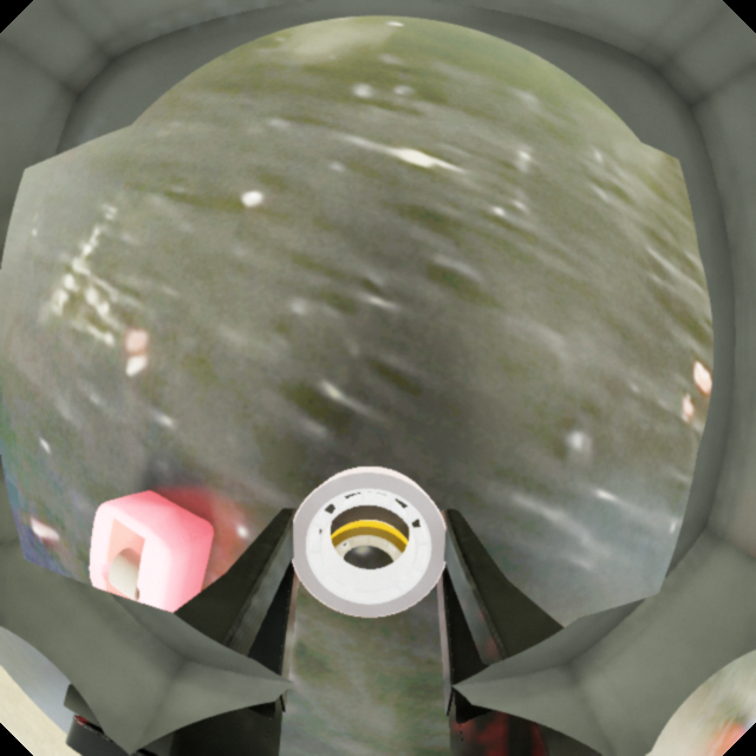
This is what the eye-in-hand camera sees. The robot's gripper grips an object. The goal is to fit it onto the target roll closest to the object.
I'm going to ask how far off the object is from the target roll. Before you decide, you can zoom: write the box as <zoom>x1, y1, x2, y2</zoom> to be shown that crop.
<zoom>210, 330, 520, 640</zoom>
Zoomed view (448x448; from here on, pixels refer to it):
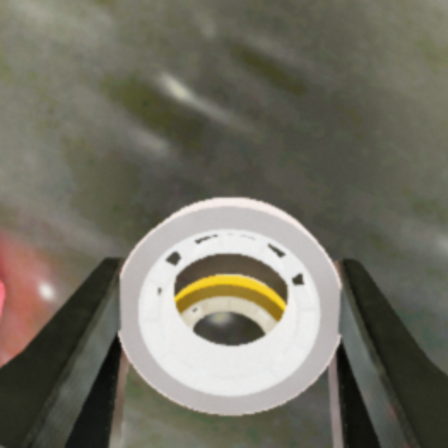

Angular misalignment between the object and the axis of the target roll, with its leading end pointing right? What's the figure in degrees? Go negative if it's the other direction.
-1

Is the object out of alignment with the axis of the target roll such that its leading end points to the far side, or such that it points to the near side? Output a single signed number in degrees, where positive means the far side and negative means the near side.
-2

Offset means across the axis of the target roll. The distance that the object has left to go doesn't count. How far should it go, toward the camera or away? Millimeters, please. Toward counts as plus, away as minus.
-26 mm

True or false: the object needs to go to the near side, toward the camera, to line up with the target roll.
False
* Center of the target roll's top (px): (226, 351)
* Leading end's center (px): (230, 293)
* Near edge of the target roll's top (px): (236, 283)
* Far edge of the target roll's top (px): (216, 414)
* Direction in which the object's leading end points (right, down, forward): [0.00, 0.18, 0.98]
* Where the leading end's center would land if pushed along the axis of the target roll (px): (235, 268)
